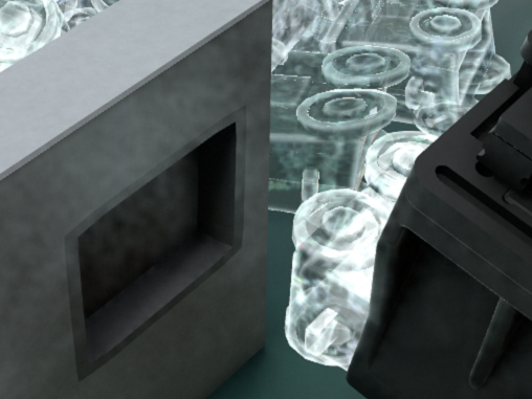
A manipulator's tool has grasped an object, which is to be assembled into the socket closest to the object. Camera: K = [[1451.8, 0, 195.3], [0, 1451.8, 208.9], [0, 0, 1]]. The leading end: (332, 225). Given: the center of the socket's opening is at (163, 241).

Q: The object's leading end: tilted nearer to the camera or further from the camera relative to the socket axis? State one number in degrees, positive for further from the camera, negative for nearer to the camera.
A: -3
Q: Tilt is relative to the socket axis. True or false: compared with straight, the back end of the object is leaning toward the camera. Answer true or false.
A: false
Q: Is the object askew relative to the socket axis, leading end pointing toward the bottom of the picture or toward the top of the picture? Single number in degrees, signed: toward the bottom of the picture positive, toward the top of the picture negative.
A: -3
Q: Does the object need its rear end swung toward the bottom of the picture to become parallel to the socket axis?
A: No
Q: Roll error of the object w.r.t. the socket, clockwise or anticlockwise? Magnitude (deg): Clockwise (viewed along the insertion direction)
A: Anticlockwise, 2 deg
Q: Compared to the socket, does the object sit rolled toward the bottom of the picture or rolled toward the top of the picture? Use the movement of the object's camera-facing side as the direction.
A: Down
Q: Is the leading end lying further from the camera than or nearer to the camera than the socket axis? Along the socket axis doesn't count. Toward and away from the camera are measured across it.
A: Further
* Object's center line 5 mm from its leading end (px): (350, 235)
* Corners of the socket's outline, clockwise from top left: (76, 234), (236, 117), (235, 247), (87, 368)
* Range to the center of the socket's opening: 31.8 cm
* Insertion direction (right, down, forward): [-0.78, -0.37, 0.50]
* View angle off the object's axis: 68 deg
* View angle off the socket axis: 59 deg
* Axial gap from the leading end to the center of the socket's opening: 24.3 mm
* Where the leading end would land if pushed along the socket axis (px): (245, 185)
